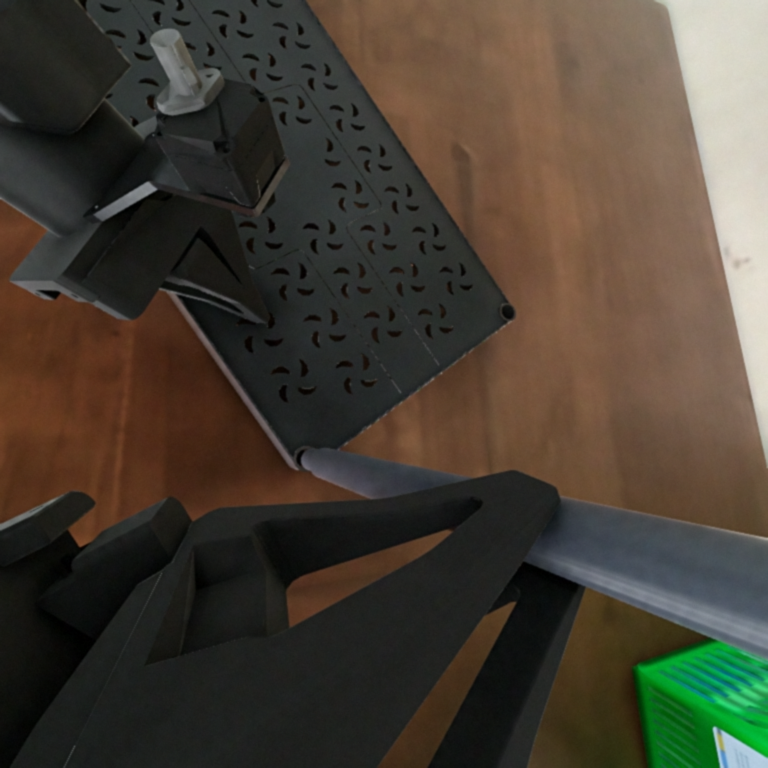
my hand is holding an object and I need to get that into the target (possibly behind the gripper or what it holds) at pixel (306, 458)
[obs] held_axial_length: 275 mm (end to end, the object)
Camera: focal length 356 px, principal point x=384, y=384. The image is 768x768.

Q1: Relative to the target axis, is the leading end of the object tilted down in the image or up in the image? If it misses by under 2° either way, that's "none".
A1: Up
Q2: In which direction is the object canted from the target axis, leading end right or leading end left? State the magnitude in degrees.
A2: 14° left
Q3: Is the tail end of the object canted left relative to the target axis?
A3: No
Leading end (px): x=311, y=459
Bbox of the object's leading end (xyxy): [301, 448, 322, 470]
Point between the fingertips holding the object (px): x=551, y=518
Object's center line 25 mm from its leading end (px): x=328, y=464
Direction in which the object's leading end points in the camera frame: [-0.53, 0.07, 0.85]
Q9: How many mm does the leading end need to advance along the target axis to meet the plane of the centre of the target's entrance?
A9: Unclear from nearly end-on: about 25 to 50 mm. A look from the side would help.
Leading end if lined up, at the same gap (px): x=311, y=459
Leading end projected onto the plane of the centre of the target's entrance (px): x=306, y=458
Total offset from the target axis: 0.2 mm
